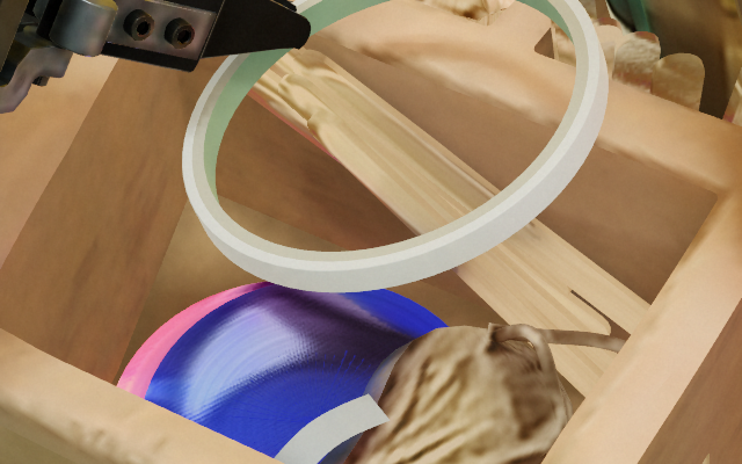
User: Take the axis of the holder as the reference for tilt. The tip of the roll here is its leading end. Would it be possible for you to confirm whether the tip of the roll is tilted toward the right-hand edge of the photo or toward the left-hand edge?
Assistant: It is tilted toward the right-hand edge.

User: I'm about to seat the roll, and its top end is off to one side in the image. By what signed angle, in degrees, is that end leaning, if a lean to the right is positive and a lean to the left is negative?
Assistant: -15°

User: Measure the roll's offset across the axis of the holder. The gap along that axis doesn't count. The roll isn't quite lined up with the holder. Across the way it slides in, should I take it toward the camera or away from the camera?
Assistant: toward

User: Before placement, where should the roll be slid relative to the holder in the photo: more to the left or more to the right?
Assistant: It should be slid more to the left.

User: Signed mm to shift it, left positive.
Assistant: 15.2 mm

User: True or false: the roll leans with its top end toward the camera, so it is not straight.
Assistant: False

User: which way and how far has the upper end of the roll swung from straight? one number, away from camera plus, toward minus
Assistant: +9°
